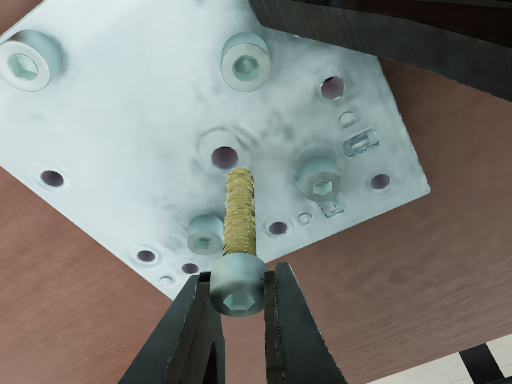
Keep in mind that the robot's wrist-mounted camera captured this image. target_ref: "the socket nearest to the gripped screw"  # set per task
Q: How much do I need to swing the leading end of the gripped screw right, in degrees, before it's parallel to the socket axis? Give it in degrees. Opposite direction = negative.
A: -1
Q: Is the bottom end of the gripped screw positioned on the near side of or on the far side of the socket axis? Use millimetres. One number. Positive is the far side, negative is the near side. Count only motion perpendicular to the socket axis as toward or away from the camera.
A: -0.5
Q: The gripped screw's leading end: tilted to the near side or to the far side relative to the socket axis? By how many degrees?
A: 0°
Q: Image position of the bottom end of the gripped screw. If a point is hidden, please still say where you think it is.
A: (240,174)
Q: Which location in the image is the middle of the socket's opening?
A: (224,158)
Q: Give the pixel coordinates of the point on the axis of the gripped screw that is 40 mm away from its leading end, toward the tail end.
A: (239,287)
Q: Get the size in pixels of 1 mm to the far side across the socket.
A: 2.7
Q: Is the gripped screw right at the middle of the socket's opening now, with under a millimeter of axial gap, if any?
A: No
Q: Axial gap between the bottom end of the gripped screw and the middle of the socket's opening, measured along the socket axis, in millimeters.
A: 9.5 mm
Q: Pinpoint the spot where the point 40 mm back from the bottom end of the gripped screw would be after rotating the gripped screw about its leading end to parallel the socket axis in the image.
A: (242,286)
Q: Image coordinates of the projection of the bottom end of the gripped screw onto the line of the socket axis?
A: (224,176)
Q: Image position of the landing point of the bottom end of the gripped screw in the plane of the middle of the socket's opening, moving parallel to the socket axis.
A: (240,156)
